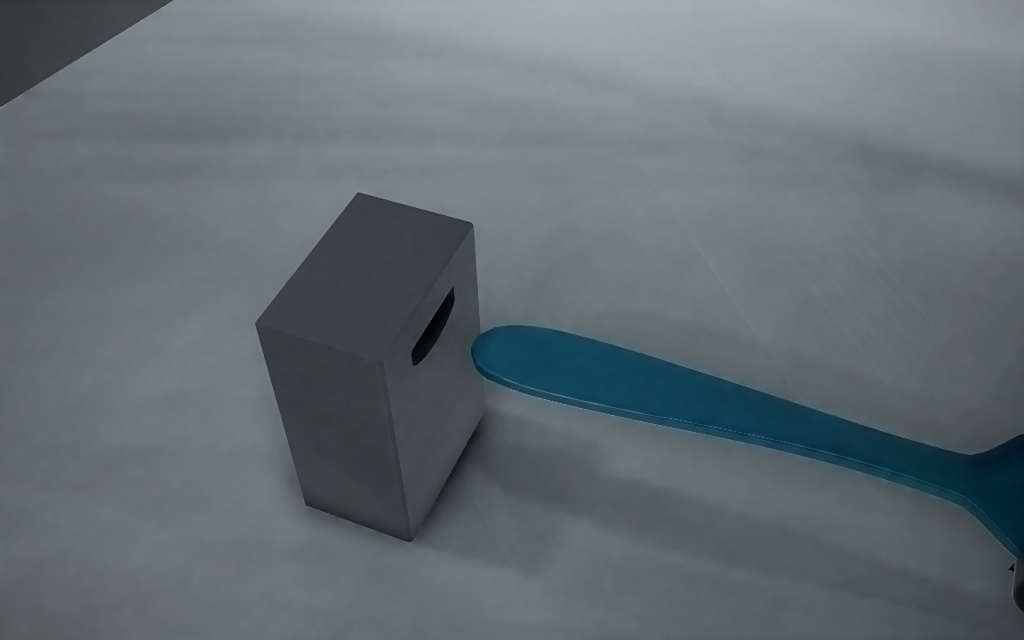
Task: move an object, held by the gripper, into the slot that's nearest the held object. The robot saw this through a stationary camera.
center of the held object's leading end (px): (474,346)
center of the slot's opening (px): (434,330)
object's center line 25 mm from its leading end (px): (631,392)
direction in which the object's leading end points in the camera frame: [-0.94, -0.27, 0.22]
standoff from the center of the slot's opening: 0.004 m
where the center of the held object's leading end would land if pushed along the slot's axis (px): (449,338)
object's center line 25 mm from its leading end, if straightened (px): (629,392)
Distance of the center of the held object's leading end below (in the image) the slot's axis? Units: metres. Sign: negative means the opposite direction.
0.001
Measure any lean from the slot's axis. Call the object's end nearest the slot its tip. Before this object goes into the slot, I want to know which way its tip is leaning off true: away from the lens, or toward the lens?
Toward the lens
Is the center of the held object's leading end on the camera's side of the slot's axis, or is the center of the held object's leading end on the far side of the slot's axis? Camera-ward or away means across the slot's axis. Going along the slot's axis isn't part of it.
far side
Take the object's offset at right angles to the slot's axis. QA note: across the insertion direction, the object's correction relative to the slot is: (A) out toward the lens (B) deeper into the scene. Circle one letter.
A
